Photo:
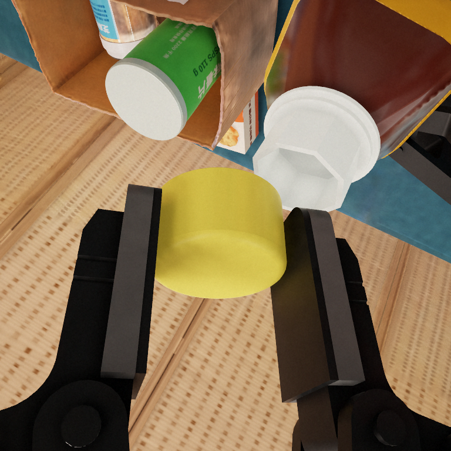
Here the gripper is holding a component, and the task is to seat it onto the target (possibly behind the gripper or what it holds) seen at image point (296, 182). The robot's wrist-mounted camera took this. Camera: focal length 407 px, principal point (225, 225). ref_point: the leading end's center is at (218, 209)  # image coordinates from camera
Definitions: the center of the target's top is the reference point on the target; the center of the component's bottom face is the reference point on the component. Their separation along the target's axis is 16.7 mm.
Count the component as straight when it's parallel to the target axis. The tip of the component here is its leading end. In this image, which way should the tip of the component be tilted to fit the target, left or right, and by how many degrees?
Right, 27 degrees
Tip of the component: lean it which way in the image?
Right
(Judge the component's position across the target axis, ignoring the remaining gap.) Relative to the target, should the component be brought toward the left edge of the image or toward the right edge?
It should be brought toward the right edge.
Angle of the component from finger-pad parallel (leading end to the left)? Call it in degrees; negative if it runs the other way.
-1
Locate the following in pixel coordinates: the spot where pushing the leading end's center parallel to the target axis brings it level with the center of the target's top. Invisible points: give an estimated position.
(246, 164)
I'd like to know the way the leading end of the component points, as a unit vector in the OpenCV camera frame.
[-0.01, -0.84, 0.55]
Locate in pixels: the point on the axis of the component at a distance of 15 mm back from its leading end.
(218, 263)
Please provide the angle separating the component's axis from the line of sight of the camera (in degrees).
54°
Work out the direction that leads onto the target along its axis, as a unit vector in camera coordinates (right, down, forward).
[0.45, -0.73, 0.51]
